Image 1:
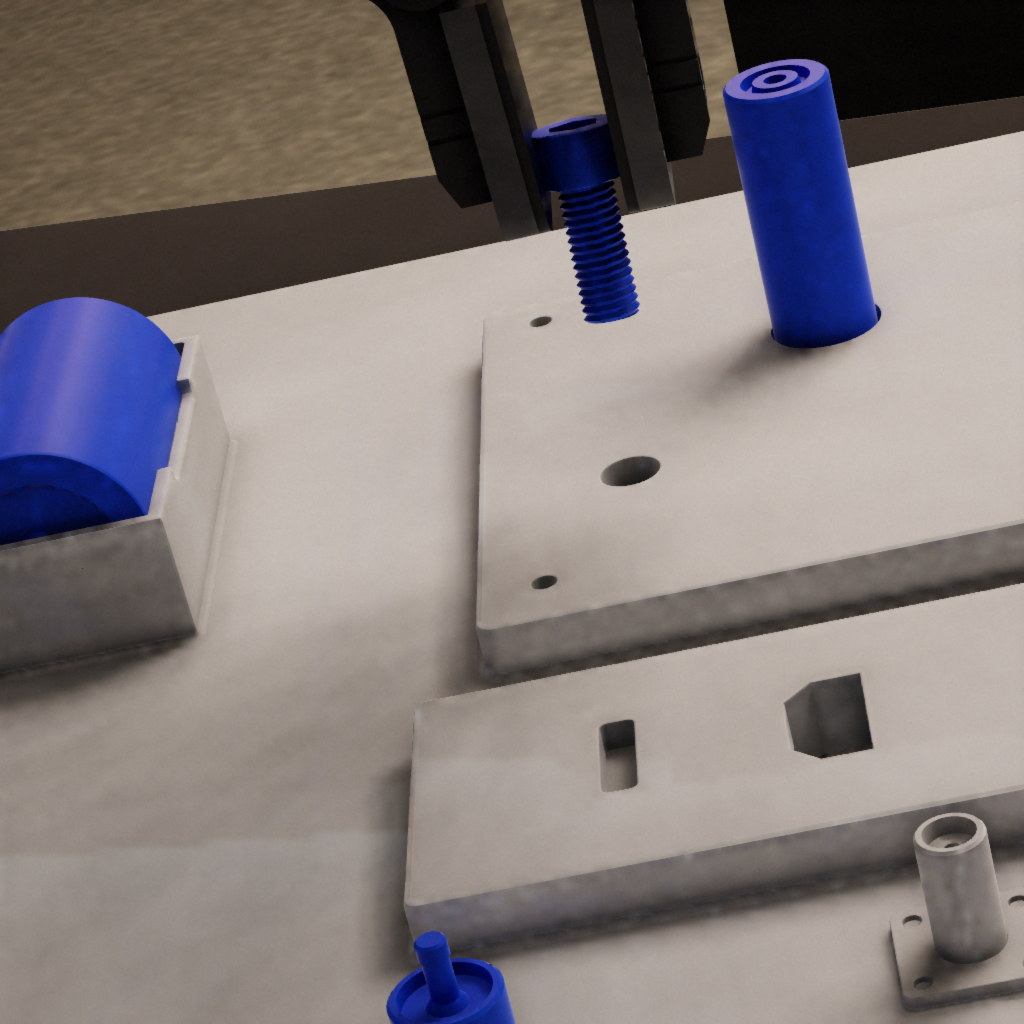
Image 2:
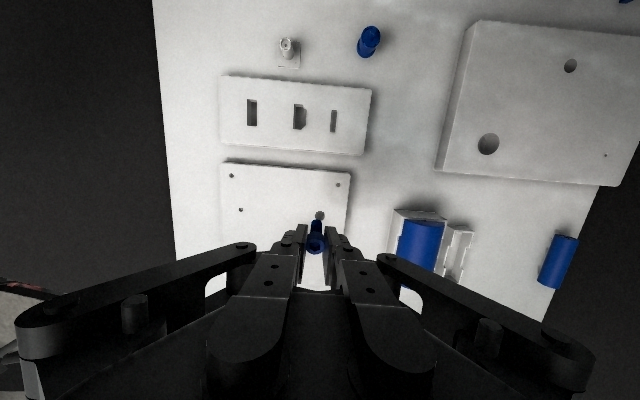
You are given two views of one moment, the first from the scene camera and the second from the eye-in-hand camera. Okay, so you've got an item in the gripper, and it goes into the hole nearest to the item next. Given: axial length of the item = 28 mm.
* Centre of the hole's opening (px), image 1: [629, 470]
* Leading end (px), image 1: [612, 315]
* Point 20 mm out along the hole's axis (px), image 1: [601, 349]
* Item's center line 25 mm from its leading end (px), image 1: [576, 146]
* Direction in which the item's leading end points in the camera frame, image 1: [0.21, 0.94, 0.27]
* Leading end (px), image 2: [316, 223]
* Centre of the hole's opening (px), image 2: [320, 216]
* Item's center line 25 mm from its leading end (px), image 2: [315, 243]
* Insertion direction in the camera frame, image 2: [-0.01, -0.24, 0.97]
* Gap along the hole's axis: 25.9 mm
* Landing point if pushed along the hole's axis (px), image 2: [316, 213]
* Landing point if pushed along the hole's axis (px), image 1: [650, 474]
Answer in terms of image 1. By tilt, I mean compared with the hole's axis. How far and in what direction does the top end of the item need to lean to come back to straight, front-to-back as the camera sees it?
11° toward the camera
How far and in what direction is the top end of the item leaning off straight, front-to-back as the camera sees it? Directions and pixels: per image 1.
11° away from the camera
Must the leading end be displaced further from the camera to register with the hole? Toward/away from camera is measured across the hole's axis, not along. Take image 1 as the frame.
Yes
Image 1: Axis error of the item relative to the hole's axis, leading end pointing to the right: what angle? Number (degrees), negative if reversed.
-1
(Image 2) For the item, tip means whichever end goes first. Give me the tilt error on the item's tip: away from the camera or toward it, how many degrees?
Toward the camera, 11°
